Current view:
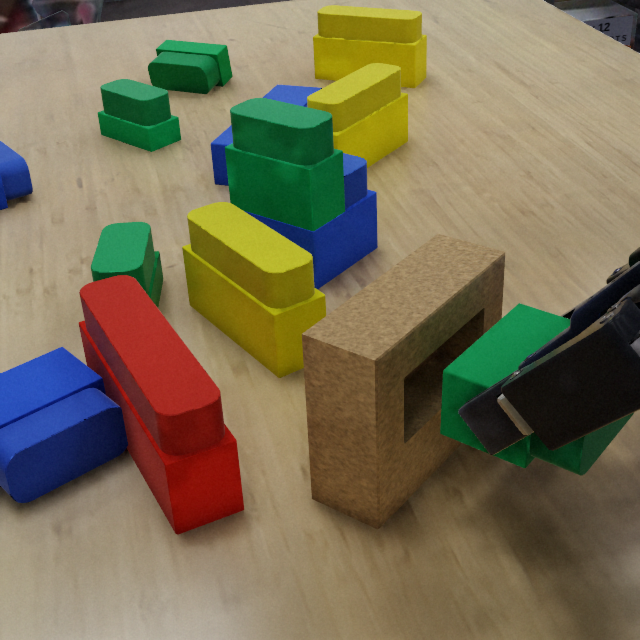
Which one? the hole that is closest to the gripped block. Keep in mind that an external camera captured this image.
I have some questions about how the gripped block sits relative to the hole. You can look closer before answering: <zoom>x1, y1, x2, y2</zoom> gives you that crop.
<zoom>310, 230, 570, 490</zoom>
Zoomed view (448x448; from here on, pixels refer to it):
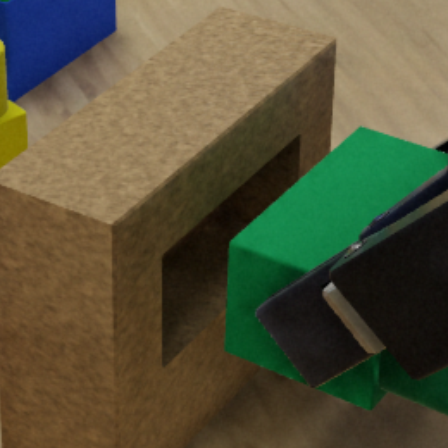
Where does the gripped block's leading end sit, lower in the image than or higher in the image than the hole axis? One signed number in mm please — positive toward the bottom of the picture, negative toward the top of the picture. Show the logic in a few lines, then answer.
Leading end at (294, 235), hole at (233, 247)
Gap along the axis ≈ 14.7 mm
Pushed straight in, it lands at (241, 216)
Its miss has a component of 31.6 px toward the top of the picture
Scale that way ≈ 4.07 px/mm
Offset = 31.6 / 4.07 = 7.8 mm
Answer: -7.8
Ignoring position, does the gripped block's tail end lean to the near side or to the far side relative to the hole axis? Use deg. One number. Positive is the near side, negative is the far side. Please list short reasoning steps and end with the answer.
Leading end at (294, 235)
10 mm back along its center line: (331, 248)
If it were straight, that would be at (331, 247)
The difference has a component of 0.1 px to the far side
At about 1.56 px/mm, that's 0.1 / 1.56 = 0.1 mm
Its tail end leans asin(0.1 / 10) = 1° that way, so its leading end points to the near side
Answer: -1
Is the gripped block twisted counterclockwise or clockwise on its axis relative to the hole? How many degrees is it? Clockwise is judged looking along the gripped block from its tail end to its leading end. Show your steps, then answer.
Across its leading end, its midline runs from (290, 288) to (298, 180)
Matched to the hole, that would run from (291, 287) to (298, 180)
So it's rolled about 1° clockwise
Answer: 1 deg clockwise
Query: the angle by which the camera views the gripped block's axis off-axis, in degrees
68
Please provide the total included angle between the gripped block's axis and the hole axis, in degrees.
1
